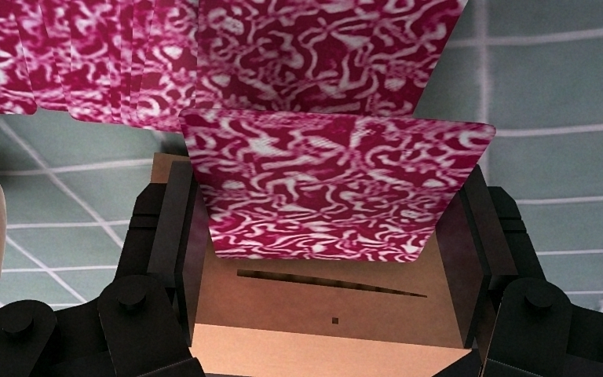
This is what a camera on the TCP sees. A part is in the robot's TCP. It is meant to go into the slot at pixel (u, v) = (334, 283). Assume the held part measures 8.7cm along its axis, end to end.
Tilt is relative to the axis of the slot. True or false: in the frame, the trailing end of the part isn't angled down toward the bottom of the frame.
False
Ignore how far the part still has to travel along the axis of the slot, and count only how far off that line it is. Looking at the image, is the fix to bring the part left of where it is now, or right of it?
The fix is to bring it right.
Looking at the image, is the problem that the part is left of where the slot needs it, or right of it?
It's left of it.
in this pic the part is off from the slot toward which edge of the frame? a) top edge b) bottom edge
a
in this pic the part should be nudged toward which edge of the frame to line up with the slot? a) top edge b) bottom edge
b
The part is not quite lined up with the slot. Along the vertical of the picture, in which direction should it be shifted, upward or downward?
Downward
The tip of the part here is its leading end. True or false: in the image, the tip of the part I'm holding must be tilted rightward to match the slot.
False
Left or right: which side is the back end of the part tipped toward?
Left
